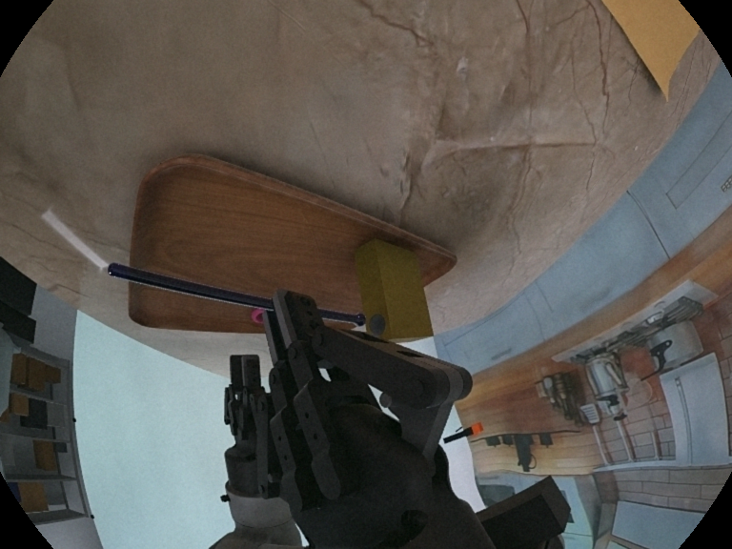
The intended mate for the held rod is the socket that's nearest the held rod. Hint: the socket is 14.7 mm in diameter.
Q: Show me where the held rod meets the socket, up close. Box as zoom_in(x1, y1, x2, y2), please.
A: zoom_in(330, 260, 430, 360)
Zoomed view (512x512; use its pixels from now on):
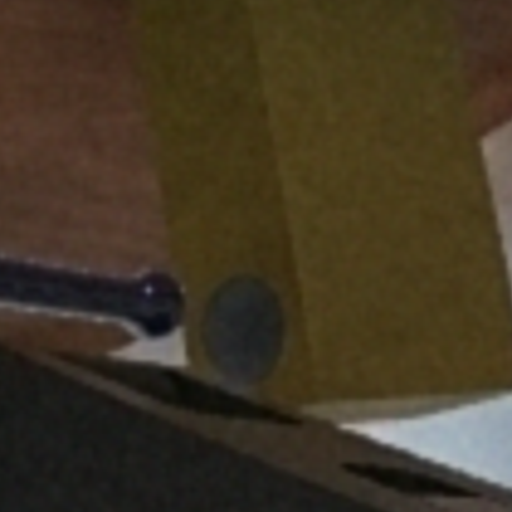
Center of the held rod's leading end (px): x=172, y=307
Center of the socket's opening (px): x=242, y=330
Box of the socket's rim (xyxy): [204, 279, 282, 381]
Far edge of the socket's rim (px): x=204, y=329
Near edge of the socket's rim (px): x=282, y=331
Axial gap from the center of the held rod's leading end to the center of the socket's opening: 1.1 cm
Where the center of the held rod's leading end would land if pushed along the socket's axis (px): x=225, y=309
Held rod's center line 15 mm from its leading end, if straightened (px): x=94, y=304
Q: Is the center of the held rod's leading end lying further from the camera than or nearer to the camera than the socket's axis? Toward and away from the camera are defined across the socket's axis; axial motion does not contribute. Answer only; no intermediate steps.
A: Further
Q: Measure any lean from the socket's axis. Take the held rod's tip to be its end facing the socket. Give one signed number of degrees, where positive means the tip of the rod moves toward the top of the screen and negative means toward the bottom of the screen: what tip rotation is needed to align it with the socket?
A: 4.6
